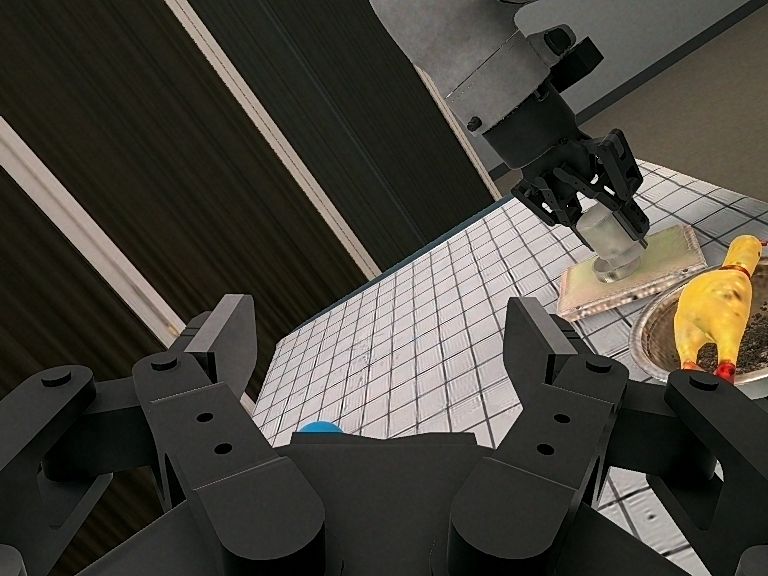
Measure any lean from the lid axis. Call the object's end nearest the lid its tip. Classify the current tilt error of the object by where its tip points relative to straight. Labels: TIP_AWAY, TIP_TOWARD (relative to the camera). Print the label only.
TIP_TOWARD

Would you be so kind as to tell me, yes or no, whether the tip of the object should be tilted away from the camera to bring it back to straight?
Yes

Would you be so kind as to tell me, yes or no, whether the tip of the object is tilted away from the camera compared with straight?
No

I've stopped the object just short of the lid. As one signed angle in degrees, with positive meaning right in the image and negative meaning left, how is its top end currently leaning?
-10°

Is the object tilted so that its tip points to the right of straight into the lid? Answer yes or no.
yes

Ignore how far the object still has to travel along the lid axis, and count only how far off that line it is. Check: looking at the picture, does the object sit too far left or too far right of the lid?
Too far right

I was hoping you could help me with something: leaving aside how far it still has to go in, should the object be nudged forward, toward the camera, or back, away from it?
back
